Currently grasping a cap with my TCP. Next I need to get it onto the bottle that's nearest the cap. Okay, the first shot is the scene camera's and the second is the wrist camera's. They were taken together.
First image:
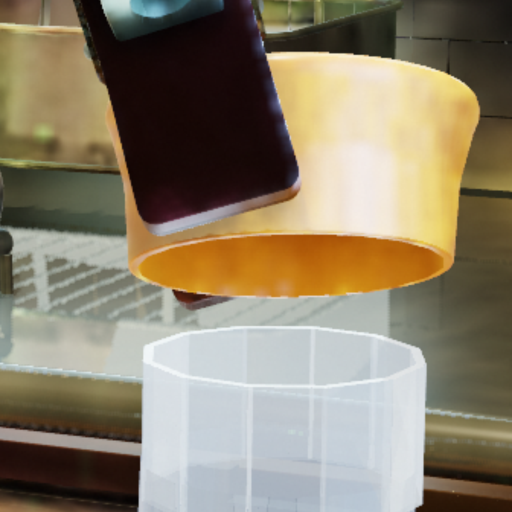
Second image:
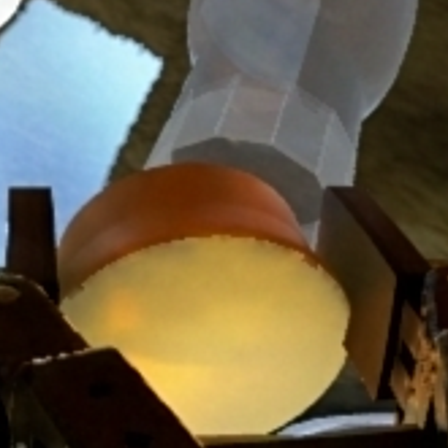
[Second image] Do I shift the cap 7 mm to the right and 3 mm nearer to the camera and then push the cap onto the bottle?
Not yet. Swing the cap's back end 22° to the left and 7° further from the camera, pivoting on its leading end. Then make that move, and guide it straight on.
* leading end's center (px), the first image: (290, 267)
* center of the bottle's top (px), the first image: (281, 355)
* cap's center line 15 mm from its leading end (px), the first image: (288, 162)
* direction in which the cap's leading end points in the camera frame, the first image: [0.01, 0.98, -0.19]
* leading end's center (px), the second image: (179, 263)
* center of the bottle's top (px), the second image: (238, 219)
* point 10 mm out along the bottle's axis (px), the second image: (227, 253)
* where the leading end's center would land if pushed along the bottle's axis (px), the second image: (198, 215)
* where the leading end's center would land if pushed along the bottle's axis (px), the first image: (289, 367)

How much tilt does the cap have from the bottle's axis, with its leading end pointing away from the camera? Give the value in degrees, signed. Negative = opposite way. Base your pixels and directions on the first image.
-22

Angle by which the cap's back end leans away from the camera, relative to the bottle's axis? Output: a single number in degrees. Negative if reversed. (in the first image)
22

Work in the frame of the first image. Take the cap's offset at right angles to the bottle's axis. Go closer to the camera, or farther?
Farther.

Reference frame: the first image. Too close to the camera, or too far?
Too close.
